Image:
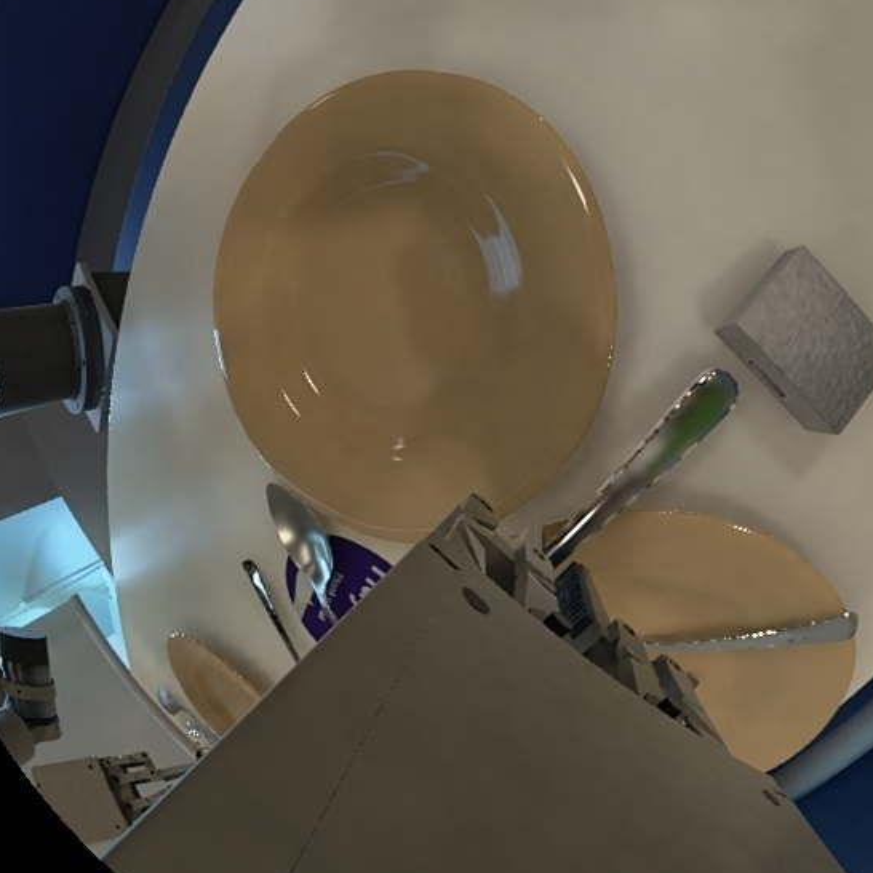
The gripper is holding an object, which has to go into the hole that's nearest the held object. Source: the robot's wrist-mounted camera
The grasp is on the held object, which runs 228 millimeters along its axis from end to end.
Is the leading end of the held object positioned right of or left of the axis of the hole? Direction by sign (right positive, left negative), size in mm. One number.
-11.4

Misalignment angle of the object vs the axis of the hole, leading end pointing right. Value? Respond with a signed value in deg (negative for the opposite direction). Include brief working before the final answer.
Leading end at [730, 376]
50 mm back along its center line: [640, 470]
If it were straight, that would be at [641, 471]
The difference has a component of 1.3 px left
At about 2.64 px/mm, that's 1.3 / 2.64 = 0.5 mm
Its back end leans asin(0.5 / 50) = 1° that way, so its leading end points right
So: 1
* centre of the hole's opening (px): [767, 379]
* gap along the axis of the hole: 8.1 mm
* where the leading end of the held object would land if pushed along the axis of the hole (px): [744, 361]
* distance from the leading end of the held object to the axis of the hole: 12.0 mm
